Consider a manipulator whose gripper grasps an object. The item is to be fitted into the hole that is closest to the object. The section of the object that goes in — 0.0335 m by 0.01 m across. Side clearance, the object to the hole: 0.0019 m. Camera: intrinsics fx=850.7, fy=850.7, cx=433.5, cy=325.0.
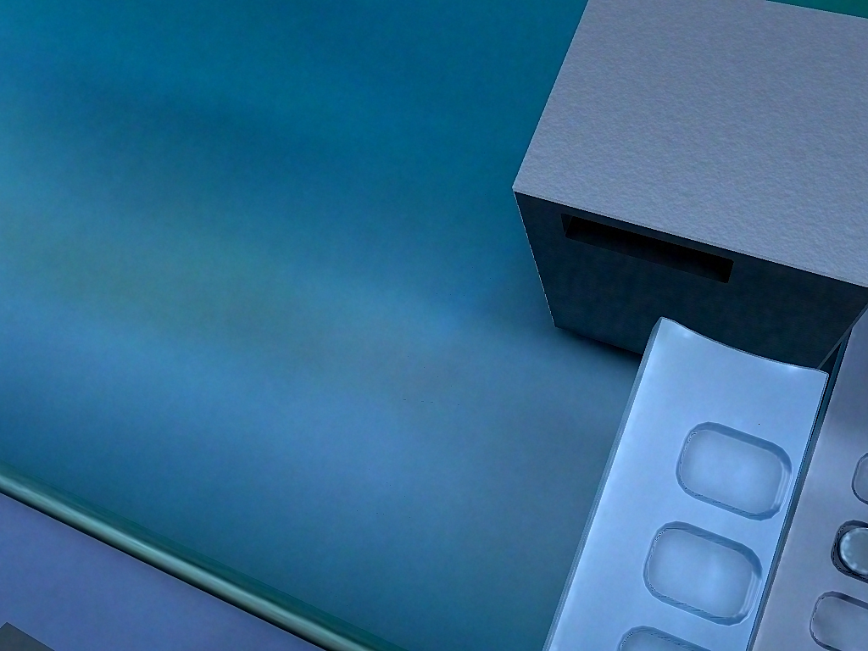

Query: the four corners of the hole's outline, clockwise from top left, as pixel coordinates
(560, 212), (734, 260), (727, 283), (565, 237)

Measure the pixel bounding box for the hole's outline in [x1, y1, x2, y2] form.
[560, 212, 734, 283]

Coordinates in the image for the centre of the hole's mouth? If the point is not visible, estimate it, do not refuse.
(644, 248)

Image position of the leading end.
(737, 349)

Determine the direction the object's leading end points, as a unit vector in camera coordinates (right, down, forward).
[0.36, -0.91, 0.19]

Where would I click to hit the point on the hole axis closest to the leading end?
(619, 316)

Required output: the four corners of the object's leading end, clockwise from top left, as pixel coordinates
(660, 315), (830, 372), (812, 381), (652, 327)

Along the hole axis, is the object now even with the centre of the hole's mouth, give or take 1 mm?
no

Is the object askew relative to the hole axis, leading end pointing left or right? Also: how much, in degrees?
left, 0.8°

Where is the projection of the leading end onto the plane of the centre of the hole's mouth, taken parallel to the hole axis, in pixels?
(762, 275)

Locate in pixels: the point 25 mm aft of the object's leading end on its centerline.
(700, 466)

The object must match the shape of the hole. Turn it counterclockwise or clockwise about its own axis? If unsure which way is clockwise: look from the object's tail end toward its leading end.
counterclockwise

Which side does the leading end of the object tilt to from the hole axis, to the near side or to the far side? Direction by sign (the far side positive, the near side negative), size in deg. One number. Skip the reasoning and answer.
-0.7

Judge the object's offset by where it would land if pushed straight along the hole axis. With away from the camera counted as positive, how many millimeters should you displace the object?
4.5 mm

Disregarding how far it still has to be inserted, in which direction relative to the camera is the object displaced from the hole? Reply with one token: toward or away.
toward

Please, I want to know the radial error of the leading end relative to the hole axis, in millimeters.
24.8 mm
